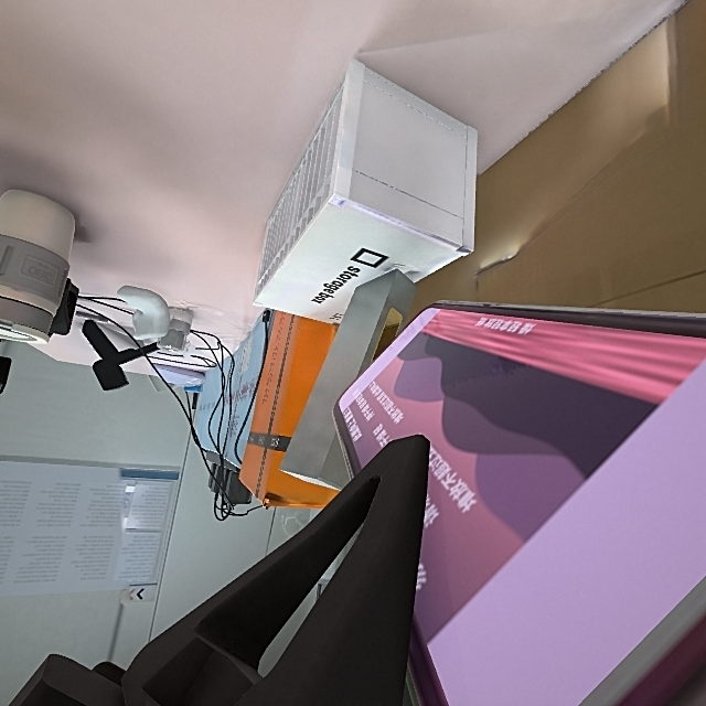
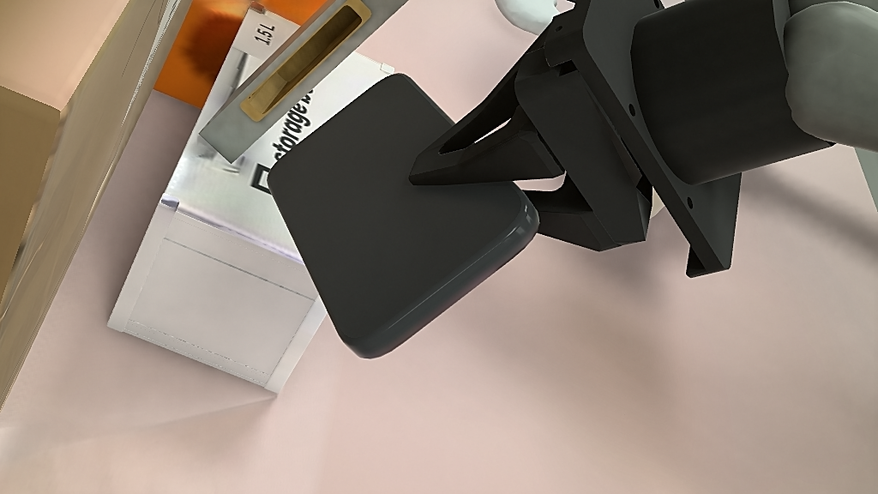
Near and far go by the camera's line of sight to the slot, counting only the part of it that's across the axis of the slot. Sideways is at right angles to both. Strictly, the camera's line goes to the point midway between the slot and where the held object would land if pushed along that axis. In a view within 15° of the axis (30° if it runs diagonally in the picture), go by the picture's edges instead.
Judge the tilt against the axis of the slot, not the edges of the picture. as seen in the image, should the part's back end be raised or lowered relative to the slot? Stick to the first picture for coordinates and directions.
it should be raised.
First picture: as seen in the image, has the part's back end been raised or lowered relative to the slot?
it's been lowered.
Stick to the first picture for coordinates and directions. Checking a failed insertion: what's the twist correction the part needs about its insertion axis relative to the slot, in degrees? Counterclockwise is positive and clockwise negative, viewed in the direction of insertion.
12°
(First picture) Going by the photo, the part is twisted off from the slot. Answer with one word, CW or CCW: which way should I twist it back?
CCW
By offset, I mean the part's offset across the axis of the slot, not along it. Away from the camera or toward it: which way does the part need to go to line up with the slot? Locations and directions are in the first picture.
away
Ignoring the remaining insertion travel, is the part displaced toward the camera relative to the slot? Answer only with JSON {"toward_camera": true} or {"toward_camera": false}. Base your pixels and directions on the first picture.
{"toward_camera": true}
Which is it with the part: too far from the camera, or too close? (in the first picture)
Too close to the camera, 30.3 mm.
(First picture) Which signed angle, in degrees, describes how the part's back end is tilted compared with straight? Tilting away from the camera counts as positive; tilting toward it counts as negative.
-30°
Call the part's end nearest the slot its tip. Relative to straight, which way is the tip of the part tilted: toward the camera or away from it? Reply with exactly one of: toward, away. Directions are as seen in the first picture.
away
